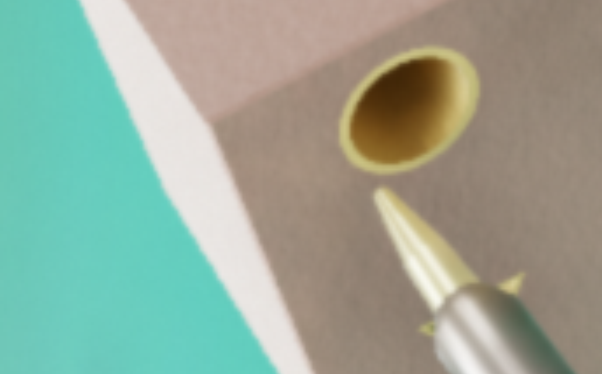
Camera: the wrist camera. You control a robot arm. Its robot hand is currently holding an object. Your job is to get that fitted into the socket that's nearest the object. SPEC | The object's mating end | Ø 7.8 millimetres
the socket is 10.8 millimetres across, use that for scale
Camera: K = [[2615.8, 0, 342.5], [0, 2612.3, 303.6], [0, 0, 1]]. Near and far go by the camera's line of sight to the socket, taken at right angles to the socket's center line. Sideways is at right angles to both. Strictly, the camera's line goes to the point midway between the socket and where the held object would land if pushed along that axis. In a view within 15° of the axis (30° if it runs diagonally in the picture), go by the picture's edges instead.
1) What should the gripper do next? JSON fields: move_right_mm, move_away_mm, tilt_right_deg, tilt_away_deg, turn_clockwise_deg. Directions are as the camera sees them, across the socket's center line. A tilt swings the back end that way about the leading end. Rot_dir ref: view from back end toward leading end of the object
{"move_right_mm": 5.9, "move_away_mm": -1.7, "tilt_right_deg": -1, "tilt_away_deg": -8, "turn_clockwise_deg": 0}
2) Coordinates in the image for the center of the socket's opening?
[409, 111]
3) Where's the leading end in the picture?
[377, 190]
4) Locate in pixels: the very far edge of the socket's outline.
[435, 147]
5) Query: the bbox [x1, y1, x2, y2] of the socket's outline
[350, 57, 468, 164]
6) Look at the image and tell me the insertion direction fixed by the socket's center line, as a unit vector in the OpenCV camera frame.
[-0.42, -0.63, 0.65]
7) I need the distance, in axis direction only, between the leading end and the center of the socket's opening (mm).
3.4
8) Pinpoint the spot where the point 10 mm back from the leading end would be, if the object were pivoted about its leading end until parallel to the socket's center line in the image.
[431, 265]
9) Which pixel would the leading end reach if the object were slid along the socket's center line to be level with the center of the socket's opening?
[360, 165]
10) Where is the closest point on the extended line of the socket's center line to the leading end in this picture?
[427, 136]
